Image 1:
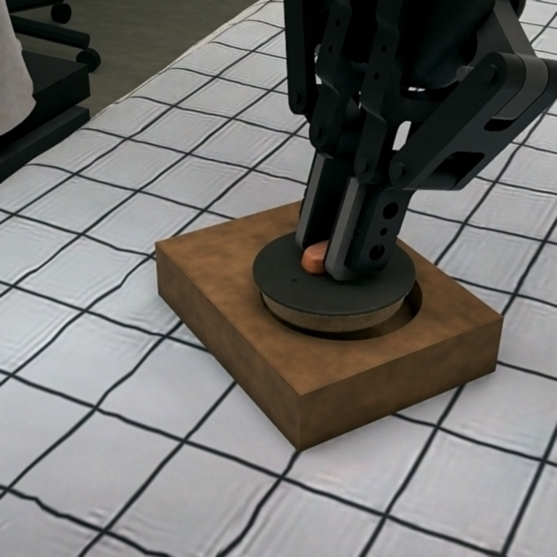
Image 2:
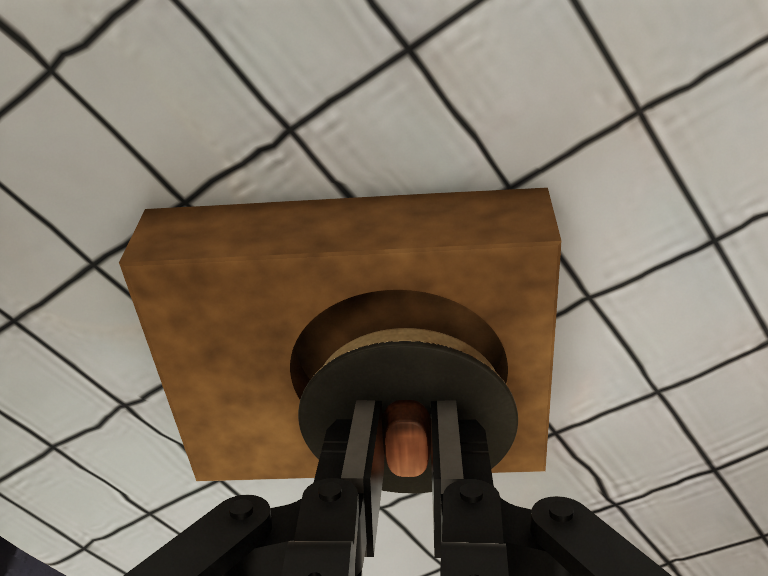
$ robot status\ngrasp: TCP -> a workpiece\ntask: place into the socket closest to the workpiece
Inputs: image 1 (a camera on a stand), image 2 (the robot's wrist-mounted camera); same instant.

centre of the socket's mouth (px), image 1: [340, 291]
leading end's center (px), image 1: [333, 292]
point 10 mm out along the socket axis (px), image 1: [342, 269]
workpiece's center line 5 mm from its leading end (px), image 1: [333, 281]
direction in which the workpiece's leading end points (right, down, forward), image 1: [0.00, 0.84, 0.54]
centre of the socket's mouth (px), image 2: [398, 375]
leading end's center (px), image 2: [408, 396]
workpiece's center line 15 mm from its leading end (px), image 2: [407, 436]
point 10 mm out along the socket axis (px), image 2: [398, 400]
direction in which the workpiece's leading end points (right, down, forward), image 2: [0.05, -0.62, 0.78]
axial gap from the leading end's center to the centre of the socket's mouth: 3 mm
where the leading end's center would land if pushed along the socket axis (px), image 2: [408, 388]
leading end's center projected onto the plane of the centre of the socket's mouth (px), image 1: [332, 299]
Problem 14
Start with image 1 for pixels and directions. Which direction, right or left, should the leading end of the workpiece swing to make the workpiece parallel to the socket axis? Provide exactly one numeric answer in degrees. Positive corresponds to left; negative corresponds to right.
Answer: 1
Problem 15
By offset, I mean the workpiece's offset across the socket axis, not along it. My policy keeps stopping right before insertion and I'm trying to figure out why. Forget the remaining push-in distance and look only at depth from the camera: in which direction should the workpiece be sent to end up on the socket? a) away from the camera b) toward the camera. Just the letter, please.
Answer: a
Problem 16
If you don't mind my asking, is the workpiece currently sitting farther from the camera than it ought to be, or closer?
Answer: closer
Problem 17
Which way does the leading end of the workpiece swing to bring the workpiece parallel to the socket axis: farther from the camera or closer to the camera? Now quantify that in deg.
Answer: 1° farther
